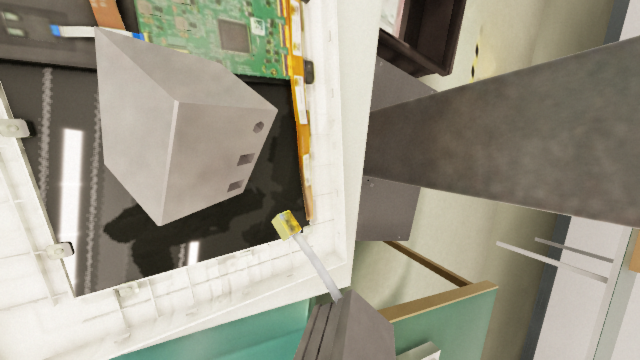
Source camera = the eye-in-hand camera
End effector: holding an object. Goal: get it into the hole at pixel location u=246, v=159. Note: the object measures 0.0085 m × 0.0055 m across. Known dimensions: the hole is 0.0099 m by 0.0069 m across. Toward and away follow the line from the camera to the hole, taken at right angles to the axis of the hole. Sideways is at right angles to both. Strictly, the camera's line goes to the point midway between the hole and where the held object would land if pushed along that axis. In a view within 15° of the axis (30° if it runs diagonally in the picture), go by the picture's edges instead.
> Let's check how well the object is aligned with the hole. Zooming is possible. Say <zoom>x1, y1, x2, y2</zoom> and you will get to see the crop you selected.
<zoom>180, 130, 360, 310</zoom>
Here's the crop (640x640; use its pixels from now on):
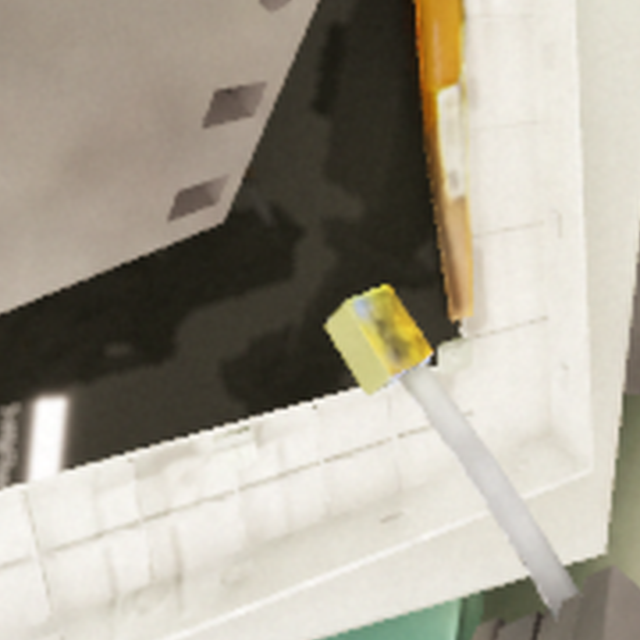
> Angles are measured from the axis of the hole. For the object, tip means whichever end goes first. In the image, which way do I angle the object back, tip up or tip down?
Tip down
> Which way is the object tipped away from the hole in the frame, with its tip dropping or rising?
rising
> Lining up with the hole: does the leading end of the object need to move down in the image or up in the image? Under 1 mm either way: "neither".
Up
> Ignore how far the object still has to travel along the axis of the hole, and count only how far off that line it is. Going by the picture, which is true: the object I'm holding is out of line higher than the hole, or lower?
lower
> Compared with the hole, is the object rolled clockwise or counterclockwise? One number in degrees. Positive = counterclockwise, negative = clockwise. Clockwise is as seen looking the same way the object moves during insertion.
-0.6
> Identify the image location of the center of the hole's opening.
(235, 104)
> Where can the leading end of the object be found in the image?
(356, 302)
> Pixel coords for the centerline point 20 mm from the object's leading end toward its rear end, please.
(439, 433)
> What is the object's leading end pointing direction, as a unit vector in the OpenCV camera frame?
[-0.57, -0.78, 0.25]
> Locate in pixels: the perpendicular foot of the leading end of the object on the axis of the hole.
(399, 252)
